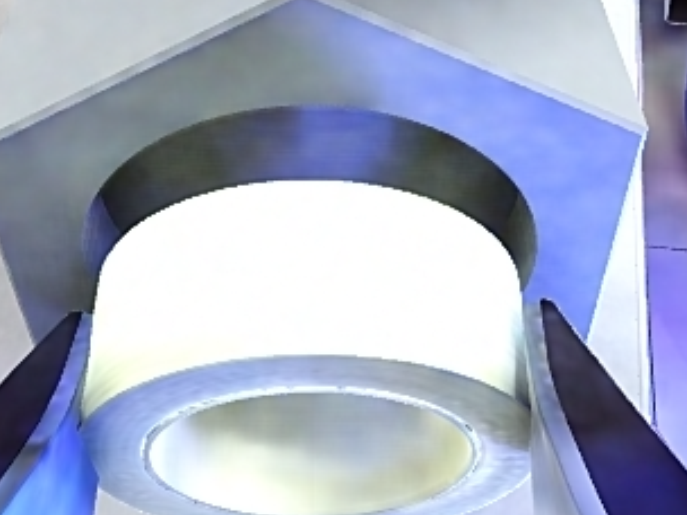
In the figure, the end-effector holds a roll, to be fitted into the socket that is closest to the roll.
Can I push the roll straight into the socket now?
Not yet. Tilt the roll's tail end 5° closer to the camera, pivoting on its leading end. Then push it straight in.
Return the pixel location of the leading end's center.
[311, 298]
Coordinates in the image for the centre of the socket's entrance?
[312, 262]
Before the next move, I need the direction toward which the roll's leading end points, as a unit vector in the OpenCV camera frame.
[-0.03, -0.70, 0.71]
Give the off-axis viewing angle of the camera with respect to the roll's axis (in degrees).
61
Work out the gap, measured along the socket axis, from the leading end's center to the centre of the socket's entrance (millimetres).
4
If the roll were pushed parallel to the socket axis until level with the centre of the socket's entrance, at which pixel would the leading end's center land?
[310, 266]
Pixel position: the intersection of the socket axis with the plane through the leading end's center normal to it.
[313, 294]
